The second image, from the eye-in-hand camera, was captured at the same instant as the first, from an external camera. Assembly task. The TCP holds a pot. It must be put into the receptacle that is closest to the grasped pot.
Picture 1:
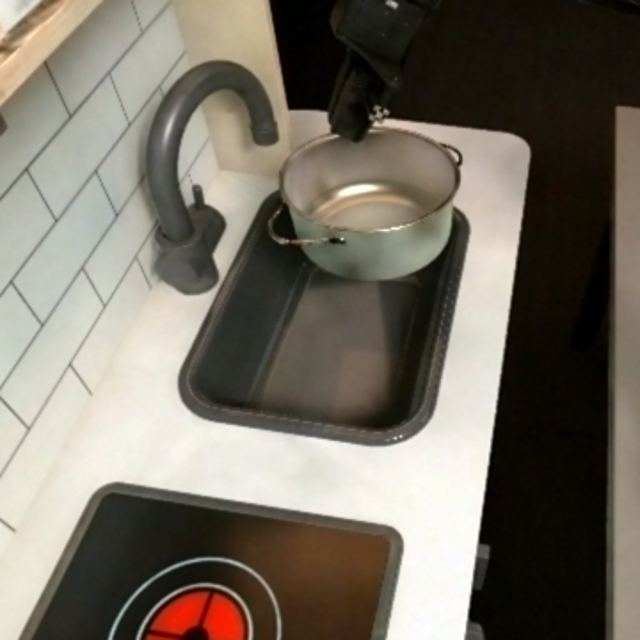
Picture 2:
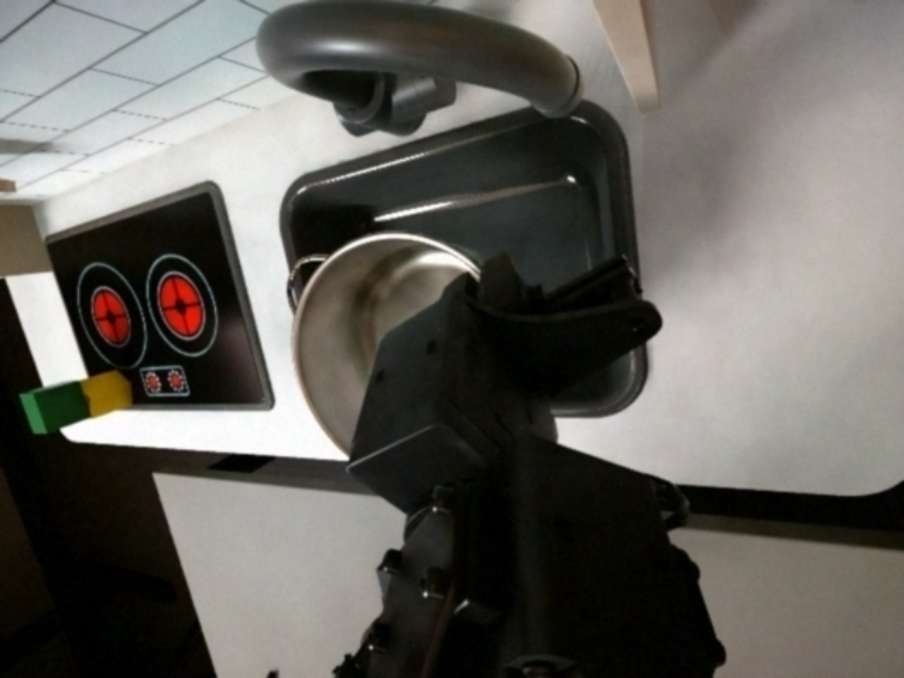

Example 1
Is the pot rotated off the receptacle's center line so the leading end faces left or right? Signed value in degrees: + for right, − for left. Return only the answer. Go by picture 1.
0
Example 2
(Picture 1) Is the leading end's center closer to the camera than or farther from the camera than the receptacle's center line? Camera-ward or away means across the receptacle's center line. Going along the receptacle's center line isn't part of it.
Farther
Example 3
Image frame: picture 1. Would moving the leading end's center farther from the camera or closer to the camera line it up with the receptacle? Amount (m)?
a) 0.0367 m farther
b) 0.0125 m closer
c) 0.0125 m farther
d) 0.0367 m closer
b
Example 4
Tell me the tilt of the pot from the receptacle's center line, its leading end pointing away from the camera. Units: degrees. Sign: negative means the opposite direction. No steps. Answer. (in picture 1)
-4
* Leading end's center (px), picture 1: [375, 236]
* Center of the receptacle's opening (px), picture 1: [337, 292]
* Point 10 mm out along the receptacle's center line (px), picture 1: [336, 283]
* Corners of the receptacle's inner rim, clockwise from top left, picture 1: [279, 184], [464, 208], [415, 436], [176, 399]
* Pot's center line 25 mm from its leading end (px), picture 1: [372, 207]
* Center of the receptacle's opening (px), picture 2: [435, 288]
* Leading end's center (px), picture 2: [443, 341]
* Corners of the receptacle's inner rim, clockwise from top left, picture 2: [278, 194], [605, 101], [635, 406], [327, 406]
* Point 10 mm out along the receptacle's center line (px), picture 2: [428, 290]
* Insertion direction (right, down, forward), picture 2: [0.43, -0.24, 0.87]
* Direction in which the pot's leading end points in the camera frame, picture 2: [0.37, -0.21, 0.90]
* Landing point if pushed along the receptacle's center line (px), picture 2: [472, 325]
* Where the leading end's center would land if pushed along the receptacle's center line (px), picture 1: [377, 277]
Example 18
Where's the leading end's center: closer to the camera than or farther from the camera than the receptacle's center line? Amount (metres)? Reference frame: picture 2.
0.0138 m closer
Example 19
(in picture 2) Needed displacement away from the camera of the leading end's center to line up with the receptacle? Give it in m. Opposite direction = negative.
0.0138
